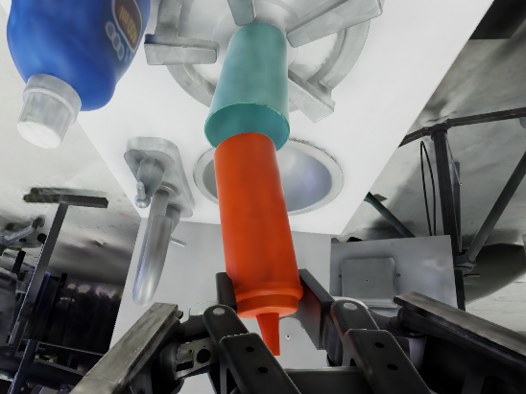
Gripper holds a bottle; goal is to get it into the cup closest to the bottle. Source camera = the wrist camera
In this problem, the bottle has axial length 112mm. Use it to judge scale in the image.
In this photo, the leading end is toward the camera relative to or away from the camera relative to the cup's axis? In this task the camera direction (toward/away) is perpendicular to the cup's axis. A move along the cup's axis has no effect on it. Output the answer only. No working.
away
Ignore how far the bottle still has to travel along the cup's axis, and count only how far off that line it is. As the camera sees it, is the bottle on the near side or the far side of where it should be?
the far side
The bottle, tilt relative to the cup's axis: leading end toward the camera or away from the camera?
away
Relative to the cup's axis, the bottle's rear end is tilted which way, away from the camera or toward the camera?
toward
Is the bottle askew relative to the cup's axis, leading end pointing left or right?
left
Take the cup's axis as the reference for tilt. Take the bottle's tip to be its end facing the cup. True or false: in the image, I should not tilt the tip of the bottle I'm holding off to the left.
True
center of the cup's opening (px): (245, 133)
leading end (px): (243, 152)
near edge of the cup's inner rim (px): (249, 103)
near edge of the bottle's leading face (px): (246, 131)
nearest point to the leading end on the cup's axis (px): (243, 149)
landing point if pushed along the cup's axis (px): (245, 136)
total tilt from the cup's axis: 13°
